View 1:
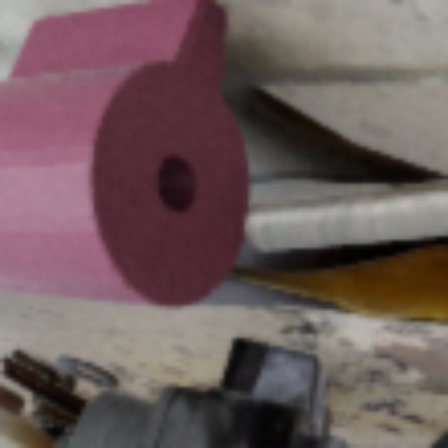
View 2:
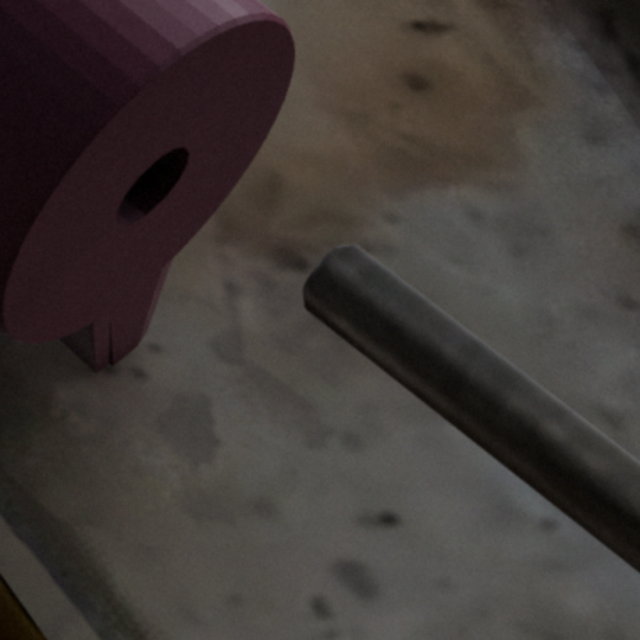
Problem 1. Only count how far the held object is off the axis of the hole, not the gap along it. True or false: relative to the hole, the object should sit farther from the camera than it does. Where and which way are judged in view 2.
True
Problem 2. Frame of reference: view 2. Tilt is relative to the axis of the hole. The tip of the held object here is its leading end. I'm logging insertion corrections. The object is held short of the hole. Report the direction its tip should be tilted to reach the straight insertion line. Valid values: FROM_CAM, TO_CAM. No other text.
FROM_CAM
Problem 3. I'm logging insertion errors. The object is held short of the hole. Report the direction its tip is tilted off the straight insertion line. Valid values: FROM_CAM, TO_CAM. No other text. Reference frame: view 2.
TO_CAM
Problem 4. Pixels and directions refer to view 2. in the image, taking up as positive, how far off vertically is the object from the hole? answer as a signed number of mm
+4.5 mm
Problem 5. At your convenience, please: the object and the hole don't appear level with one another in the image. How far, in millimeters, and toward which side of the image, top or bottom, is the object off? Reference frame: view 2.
Toward the top, 4.5 mm
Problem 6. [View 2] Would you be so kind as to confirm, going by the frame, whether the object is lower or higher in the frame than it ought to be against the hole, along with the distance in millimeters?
Higher, 4.5 mm
